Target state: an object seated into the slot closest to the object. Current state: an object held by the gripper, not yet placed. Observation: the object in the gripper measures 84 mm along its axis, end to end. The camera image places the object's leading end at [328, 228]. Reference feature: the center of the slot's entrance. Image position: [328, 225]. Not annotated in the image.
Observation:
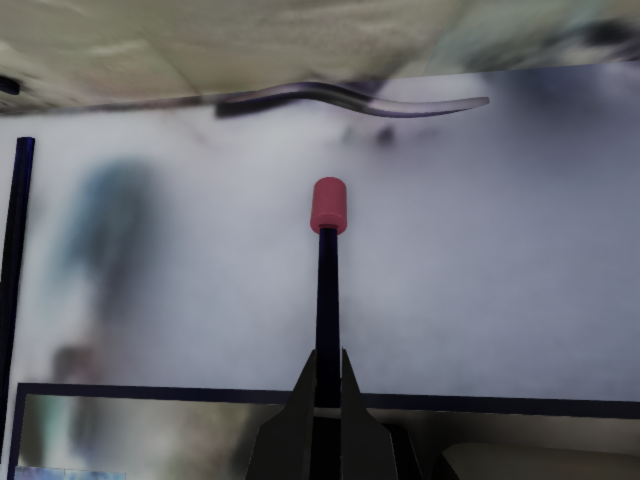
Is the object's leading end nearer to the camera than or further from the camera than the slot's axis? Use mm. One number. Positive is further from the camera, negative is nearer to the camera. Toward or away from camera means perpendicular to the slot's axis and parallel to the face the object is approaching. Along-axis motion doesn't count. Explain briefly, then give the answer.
Leading end at [328, 228], slot at [328, 225]
Gap along the axis ≈ 4.6 mm
Pushed straight in, it lands at [328, 222]
Its miss has a component of 2.9 px nearer to the camera
Scale that way ≈ 1.05 px/mm
Offset = 2.9 / 1.05 = 2.8 mm
Final answer: -2.8

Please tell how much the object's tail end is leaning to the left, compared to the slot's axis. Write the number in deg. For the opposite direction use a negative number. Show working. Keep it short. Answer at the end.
Leading end at [328, 228]
50 mm back along its center line: [328, 314]
If it were straight, that would be at [324, 315]
The difference has a component of 3.6 px to the right
At about 2.19 px/mm, that's 3.6 / 2.19 = 1.6 mm
Its tail end leans asin(1.6 / 50) = 2° that way, so its leading end points to the left
Final answer: -2

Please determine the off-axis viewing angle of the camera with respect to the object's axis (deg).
52 degrees

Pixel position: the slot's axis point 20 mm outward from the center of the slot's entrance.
[327, 253]

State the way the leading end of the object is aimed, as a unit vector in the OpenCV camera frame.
[0.02, -0.81, 0.58]
